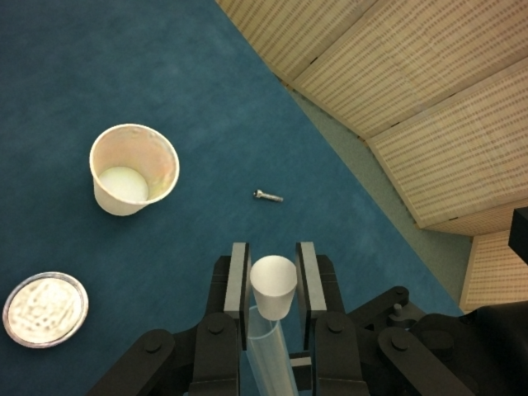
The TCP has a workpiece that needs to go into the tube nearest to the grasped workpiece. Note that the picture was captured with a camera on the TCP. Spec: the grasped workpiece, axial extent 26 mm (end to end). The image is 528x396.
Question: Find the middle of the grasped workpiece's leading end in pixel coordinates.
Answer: [273, 306]
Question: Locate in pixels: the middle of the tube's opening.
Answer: [257, 320]
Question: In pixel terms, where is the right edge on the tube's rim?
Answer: [276, 314]
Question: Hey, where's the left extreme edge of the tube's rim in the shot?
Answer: [239, 326]
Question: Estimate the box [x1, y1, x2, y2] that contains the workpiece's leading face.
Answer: [257, 292, 289, 321]
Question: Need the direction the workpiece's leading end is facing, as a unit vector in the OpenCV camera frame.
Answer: [0.01, 0.73, 0.68]
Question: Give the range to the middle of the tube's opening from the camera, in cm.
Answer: 18.1 cm
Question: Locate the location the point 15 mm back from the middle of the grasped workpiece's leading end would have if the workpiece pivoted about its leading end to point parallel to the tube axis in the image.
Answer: [267, 282]
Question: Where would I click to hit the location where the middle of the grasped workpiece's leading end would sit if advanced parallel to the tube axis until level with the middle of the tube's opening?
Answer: [276, 318]
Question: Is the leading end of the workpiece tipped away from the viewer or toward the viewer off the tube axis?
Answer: away
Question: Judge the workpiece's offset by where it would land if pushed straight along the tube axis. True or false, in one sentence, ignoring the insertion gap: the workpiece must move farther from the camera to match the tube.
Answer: True, it must move farther from the camera.
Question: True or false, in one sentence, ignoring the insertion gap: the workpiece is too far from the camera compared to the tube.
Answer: False, it is not too far from the camera.
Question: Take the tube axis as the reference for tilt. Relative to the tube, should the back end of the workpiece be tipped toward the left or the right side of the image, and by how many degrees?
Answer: Toward the left side, 7 degrees
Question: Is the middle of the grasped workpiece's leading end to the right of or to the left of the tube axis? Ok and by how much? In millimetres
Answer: right, 9.1 mm
